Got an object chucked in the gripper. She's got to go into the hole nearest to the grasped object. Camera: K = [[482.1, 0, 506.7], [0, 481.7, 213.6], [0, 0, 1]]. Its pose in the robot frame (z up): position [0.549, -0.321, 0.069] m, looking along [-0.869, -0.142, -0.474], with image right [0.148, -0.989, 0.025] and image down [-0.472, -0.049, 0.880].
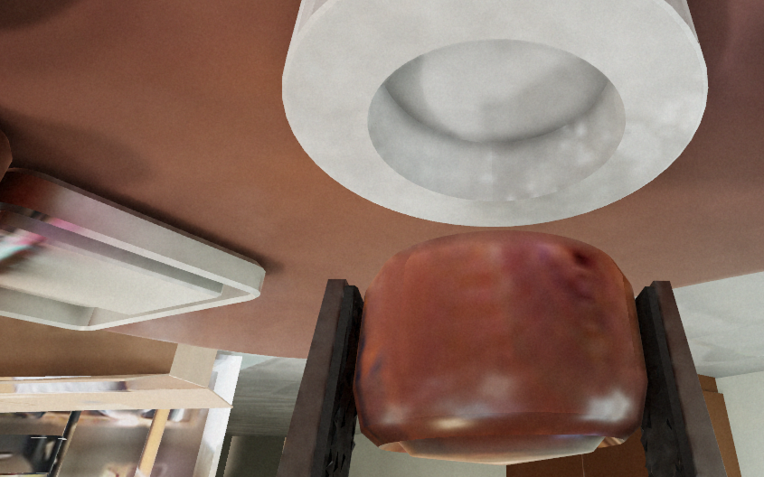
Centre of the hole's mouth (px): (497, 138)
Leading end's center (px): (499, 285)
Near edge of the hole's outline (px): (495, 38)
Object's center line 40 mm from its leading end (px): (502, 452)
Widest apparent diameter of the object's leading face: 245 px
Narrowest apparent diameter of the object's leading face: 92 px
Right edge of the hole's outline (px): (622, 136)
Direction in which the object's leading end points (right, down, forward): [-0.02, -0.87, 0.50]
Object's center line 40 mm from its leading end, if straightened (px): (502, 452)
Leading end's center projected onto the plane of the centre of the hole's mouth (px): (497, 158)
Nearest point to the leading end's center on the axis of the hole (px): (499, 271)

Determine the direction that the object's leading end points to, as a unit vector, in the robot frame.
[-0.02, -0.01, -1.00]

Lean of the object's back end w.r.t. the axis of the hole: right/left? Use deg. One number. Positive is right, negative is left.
0

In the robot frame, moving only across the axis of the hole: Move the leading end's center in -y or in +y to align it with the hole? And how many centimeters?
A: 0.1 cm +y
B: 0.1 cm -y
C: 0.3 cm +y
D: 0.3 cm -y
A

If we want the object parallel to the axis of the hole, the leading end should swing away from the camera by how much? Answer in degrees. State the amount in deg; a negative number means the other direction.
-1

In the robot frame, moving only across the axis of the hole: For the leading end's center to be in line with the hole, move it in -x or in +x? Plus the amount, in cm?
+x, 1.0 cm

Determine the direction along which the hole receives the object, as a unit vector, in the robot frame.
[0.00, 0.00, -1.00]

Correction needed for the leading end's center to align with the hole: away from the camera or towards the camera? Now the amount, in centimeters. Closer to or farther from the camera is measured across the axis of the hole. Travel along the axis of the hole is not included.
Towards, 1.0 cm

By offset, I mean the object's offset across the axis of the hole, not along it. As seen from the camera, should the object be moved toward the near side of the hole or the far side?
near
